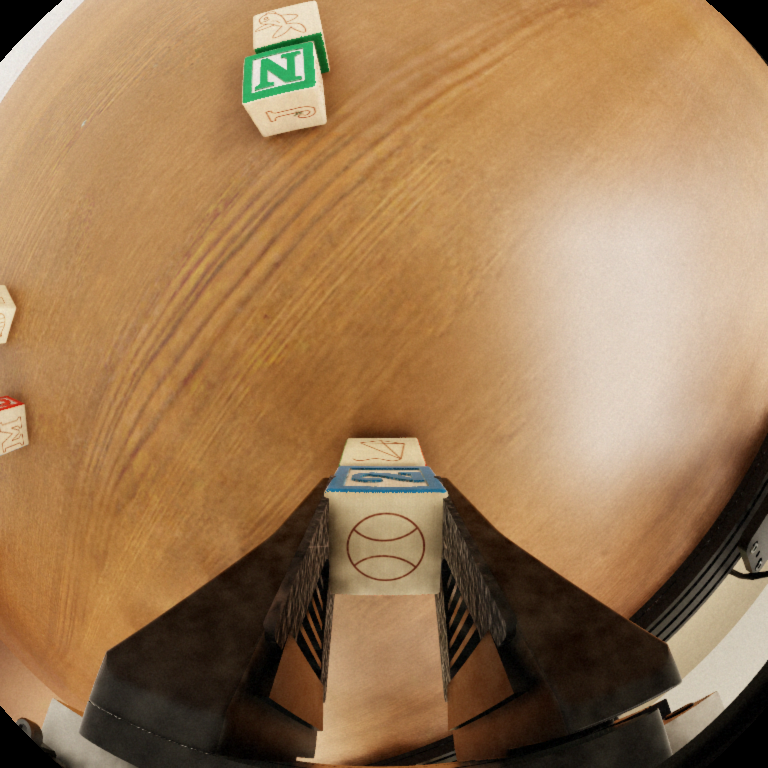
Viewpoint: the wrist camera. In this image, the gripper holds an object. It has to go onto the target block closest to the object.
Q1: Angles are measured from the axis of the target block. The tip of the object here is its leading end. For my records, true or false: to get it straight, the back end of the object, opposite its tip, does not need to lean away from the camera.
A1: False
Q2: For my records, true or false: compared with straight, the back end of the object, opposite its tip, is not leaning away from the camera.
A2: True
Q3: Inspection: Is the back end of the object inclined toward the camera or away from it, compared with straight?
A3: The back end is inclined 10° toward the camera.
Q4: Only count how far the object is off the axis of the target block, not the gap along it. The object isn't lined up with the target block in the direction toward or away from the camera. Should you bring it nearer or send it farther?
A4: Farther
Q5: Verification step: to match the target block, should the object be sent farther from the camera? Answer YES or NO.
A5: YES
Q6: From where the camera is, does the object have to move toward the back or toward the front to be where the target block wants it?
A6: back
